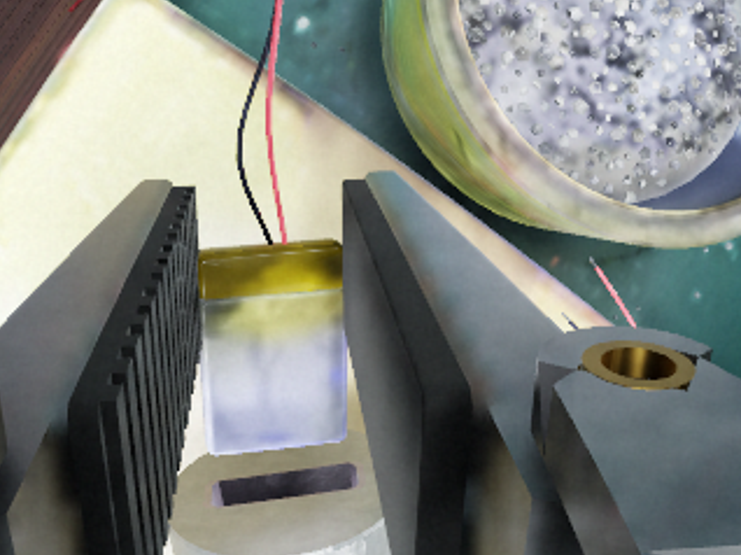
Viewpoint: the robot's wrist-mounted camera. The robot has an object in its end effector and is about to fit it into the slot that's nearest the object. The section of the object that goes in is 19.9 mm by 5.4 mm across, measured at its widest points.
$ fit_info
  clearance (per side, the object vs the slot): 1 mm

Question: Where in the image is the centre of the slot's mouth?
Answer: [284, 484]
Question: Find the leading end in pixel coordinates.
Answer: [275, 442]
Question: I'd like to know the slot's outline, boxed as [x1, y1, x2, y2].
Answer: [210, 461, 359, 508]
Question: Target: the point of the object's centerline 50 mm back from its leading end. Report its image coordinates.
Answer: [264, 84]
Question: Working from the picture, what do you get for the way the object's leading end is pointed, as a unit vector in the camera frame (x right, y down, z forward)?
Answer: [0.04, 0.94, 0.34]
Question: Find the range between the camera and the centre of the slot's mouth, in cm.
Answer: 12.9 cm
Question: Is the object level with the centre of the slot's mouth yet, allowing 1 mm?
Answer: no
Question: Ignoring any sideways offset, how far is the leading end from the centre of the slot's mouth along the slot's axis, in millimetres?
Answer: 8.2 mm
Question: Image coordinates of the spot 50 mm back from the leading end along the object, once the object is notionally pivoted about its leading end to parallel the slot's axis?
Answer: [215, 89]
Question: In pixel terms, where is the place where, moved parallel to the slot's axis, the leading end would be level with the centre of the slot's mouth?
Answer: [283, 490]
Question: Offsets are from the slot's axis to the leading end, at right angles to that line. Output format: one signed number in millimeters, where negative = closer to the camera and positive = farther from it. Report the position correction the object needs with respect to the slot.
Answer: 1.5
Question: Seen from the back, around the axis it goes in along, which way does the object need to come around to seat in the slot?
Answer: Clockwise
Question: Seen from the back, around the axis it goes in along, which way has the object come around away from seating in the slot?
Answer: Counterclockwise
